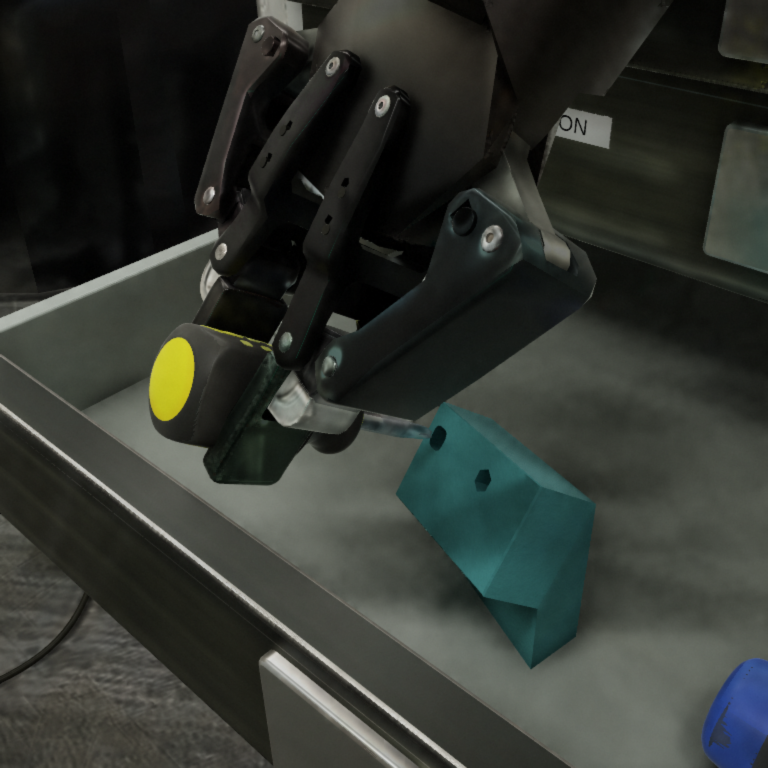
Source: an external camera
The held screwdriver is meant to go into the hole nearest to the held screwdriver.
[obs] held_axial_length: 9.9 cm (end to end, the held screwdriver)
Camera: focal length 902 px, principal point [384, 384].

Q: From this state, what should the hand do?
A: Tilt the held screwdriver's back end 4° toward the top of the picture and 11° to the far side, pivoting on its leading end. Then slide it straight in.
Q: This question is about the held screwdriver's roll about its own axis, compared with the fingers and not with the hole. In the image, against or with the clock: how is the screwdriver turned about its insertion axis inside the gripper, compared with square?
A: against the clock
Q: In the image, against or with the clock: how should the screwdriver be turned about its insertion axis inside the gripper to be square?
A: with the clock
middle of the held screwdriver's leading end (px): [429, 434]
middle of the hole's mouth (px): [437, 438]
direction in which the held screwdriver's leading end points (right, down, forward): [0.72, 0.19, 0.67]
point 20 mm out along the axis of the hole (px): [389, 421]
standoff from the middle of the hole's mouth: 3.1 mm
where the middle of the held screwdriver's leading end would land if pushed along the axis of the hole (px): [437, 436]
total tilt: 12°
